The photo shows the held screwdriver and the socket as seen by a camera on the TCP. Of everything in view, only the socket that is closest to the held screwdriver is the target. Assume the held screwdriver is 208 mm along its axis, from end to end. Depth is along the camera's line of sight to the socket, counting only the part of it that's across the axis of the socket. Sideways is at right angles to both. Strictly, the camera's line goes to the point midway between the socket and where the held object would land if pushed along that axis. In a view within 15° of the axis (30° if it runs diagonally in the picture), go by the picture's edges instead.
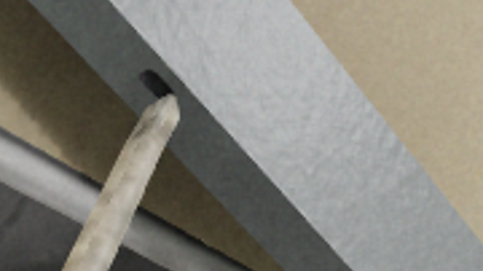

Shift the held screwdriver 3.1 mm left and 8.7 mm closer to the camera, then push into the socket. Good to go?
Not yet. That move goes the wrong way. Tilt the held screwdriver's rear end 9° left and 22° farther from the camera, pivoting on its leading end. Shift the held screwdriver 3.1 mm left and 8.7 mm farther from the camera. Then push it straight in.
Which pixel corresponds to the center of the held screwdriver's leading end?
(171, 96)
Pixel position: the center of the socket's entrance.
(156, 85)
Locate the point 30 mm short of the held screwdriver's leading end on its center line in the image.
(115, 214)
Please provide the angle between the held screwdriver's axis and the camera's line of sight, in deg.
40°
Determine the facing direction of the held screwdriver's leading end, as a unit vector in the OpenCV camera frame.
[0.11, -0.70, 0.71]
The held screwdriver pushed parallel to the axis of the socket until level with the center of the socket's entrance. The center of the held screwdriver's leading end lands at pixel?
(187, 78)
